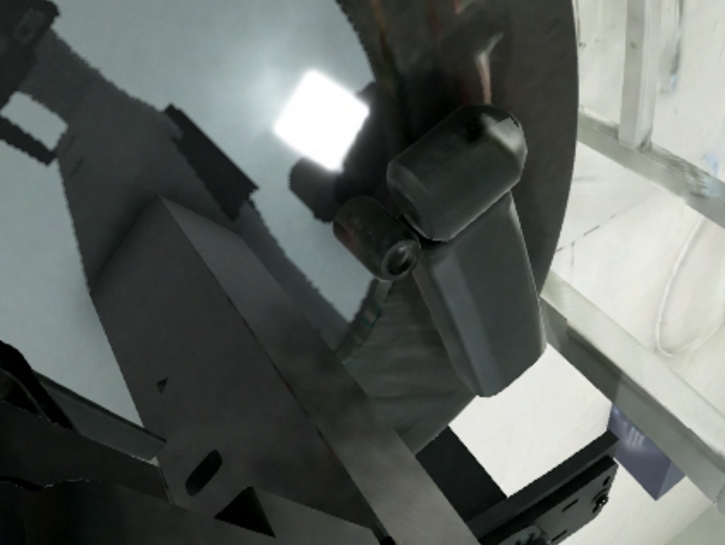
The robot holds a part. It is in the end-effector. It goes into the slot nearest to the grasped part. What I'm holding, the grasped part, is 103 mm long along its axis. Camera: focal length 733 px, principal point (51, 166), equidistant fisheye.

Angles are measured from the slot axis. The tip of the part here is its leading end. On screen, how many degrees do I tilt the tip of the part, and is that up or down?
5°, up
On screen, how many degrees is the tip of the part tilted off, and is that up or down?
5°, down
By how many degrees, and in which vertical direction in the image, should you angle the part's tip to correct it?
5° up
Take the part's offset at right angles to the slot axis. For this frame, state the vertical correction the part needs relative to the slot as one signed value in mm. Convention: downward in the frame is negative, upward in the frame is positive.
-2.4 mm
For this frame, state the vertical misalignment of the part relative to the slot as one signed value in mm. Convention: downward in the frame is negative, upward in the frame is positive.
+2.4 mm
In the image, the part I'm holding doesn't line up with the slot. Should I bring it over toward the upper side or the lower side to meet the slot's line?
lower
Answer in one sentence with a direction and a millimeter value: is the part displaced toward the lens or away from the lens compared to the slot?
It is displaced 3.3 mm away from the lens.
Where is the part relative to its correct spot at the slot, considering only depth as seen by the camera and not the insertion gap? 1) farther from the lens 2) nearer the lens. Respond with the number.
1
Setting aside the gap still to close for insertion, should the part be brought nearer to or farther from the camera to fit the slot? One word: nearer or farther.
nearer
